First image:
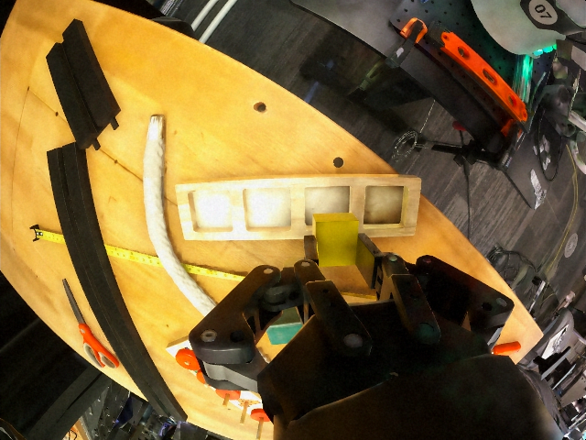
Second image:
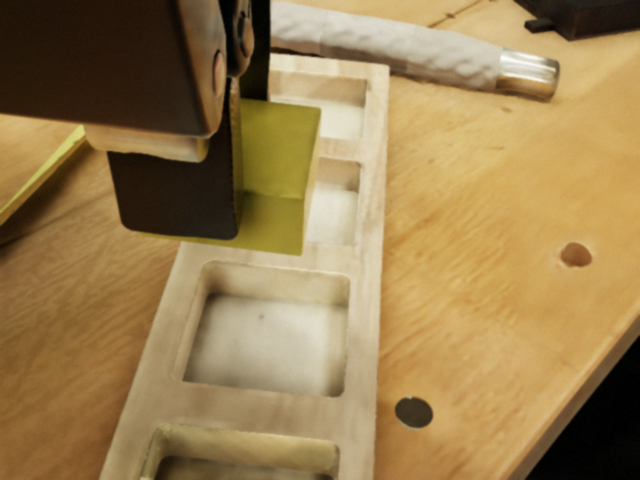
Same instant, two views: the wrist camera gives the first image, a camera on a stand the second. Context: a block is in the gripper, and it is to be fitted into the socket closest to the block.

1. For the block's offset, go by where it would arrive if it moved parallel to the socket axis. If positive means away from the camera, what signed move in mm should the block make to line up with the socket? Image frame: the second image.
-1.7 mm
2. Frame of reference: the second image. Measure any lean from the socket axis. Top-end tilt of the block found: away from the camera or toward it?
The top end is tilted 4° toward the camera.
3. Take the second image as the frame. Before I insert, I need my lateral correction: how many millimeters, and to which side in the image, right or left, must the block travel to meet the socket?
7.9 mm, right
